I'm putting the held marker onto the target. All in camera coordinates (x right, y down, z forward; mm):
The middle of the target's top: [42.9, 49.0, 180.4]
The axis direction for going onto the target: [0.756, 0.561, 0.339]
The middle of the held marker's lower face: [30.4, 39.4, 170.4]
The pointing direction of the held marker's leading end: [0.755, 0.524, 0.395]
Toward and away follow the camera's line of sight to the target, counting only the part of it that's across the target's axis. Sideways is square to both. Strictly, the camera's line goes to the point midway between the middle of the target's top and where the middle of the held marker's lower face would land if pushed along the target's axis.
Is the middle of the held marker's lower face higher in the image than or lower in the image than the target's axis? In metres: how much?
0.000 m
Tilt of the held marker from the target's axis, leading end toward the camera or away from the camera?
Away
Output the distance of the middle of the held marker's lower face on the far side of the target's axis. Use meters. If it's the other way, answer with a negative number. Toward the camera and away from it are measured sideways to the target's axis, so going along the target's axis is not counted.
-0.004
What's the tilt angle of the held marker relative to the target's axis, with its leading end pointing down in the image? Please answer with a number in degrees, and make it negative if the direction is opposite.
-2
